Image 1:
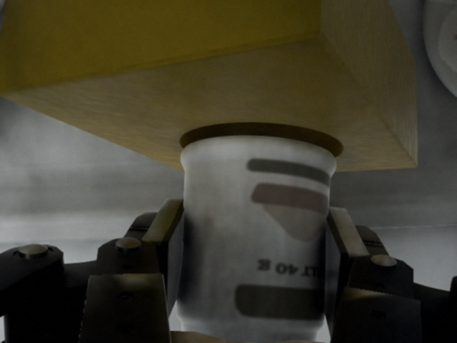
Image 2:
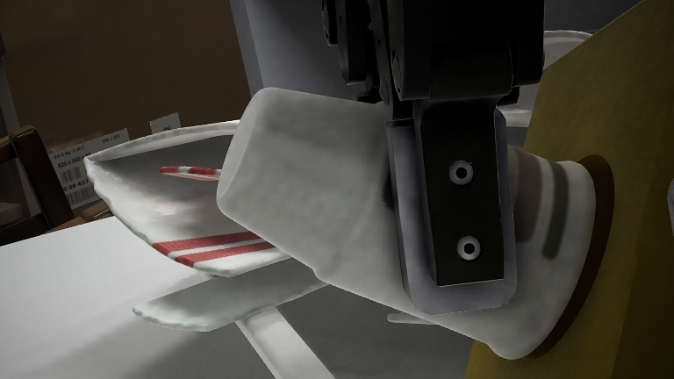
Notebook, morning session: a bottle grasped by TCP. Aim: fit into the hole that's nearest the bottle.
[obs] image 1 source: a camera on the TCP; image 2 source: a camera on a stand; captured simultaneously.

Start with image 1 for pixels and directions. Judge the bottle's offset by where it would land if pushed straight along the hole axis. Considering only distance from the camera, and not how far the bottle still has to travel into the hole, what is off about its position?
It is too far from the camera
